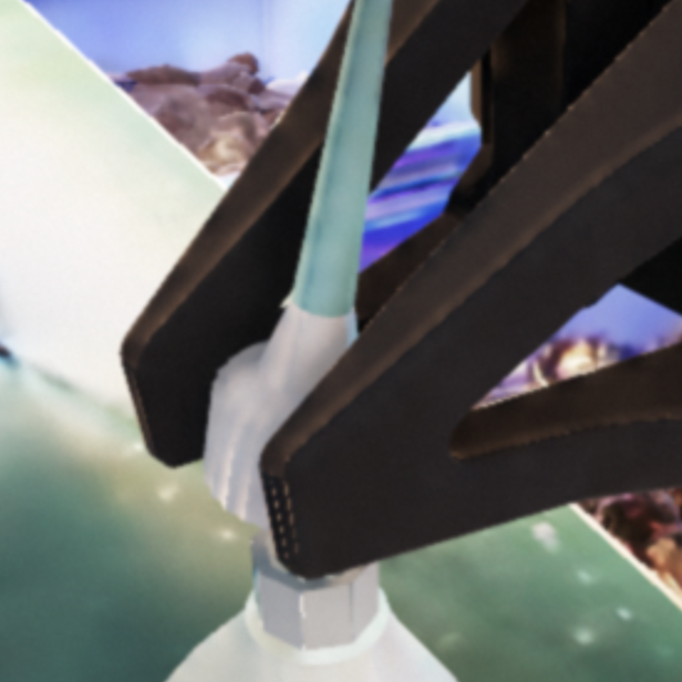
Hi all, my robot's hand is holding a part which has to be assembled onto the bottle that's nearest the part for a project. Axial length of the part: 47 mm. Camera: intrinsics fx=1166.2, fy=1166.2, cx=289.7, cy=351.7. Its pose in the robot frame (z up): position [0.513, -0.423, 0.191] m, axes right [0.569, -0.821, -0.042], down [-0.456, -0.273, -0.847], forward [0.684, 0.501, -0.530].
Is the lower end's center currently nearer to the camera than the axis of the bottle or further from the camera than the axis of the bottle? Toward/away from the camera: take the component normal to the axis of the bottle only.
nearer

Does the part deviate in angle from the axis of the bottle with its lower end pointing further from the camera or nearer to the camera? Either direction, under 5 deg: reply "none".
none

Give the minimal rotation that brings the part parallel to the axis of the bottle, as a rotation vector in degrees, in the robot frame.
[-8, -7, 0]

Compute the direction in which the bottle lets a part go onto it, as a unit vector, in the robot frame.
[0.00, 0.00, -1.00]

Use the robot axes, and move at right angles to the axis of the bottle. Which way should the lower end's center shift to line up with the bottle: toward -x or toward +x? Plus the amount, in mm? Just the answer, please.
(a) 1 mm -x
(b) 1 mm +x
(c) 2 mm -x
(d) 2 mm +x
d

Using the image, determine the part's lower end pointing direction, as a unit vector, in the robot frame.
[-0.12, 0.13, -0.98]

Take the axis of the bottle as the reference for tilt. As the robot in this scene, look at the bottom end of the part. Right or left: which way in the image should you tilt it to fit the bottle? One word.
right
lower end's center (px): [292, 480]
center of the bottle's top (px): [314, 546]
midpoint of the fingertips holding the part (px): [202, 466]
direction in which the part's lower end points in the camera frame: [-0.13, 0.85, 0.51]
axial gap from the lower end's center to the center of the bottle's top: 10 mm
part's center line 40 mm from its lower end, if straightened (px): [269, 42]
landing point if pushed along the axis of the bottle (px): [296, 560]
